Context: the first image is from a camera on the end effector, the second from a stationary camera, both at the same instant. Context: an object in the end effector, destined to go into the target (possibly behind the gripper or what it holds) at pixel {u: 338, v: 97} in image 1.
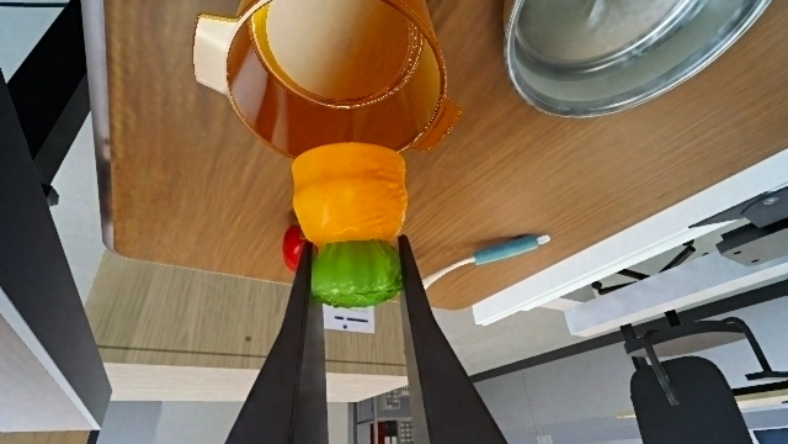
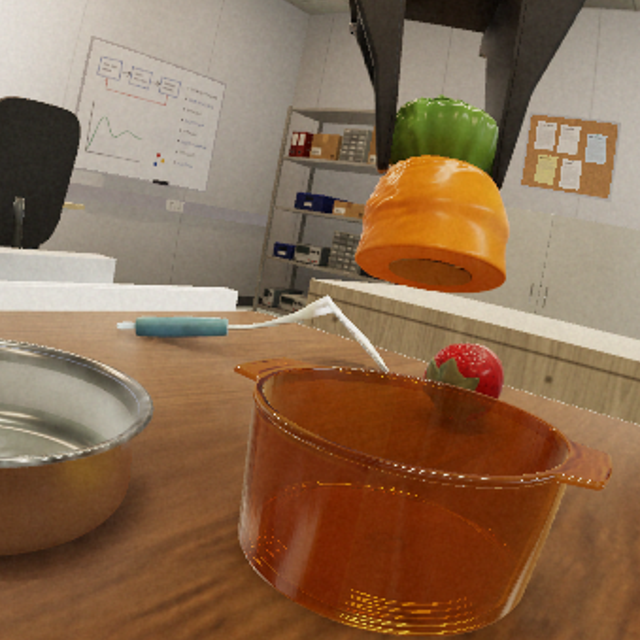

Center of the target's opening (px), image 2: (418, 411)
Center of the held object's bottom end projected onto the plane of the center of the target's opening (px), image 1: (349, 97)
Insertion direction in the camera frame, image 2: [-0.18, 0.98, 0.13]
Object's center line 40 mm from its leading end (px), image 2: (447, 131)
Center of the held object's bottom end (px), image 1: (349, 165)
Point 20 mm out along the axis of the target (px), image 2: (435, 334)
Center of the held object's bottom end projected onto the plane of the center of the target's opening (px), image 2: (401, 407)
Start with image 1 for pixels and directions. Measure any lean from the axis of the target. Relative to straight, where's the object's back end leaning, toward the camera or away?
It's leaning away from the camera.
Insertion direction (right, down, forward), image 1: [-0.07, -0.84, 0.54]
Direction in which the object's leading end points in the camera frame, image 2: [-0.19, 0.96, -0.19]
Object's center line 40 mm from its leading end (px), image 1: (355, 285)
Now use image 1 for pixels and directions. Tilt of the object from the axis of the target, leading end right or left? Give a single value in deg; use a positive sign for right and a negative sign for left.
-3
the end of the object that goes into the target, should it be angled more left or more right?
right
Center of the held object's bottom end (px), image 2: (429, 273)
